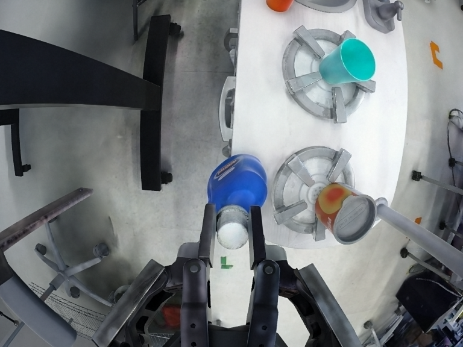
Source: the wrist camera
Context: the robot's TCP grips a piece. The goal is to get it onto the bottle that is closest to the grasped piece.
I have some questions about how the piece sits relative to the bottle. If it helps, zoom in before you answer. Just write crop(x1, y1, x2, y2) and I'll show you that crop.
crop(180, 170, 280, 270)
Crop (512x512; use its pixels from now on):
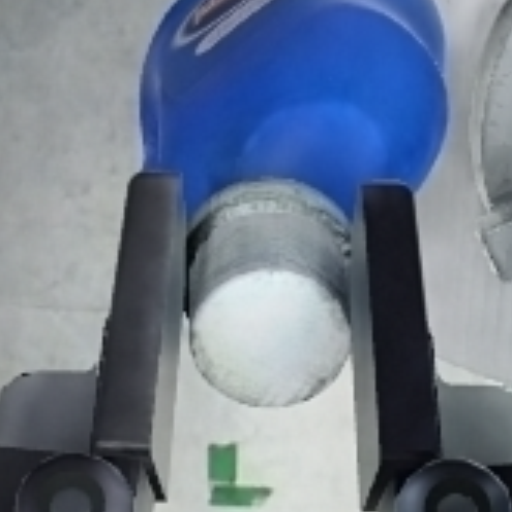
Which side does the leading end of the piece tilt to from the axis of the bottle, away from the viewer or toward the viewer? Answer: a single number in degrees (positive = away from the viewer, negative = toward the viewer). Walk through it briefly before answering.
If it were straight, the piece would be seen about 28° from end-on
It's seen about 24° from end-on
Its back end leans 28 - 24 = 4° toward the viewer, so its leading end points away from the viewer
So: 4
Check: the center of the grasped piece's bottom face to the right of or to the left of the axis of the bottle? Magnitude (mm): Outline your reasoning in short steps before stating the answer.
Leading end at [268, 260], bottle at [296, 202]
Gap along the axis ≈ 20.5 mm
Pushed straight on, it lands at [265, 200]
Its miss has a component of 31.1 px to the left
Scale that way ≈ 6.27 px/mm
Offset = 31.1 / 6.27 = 5.0 mm
So: 5.0 mm left
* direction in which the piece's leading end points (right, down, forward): [0.00, -0.18, 0.98]
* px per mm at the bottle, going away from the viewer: 5.6
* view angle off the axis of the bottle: 25°
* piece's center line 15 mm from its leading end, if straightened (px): [271, 313]
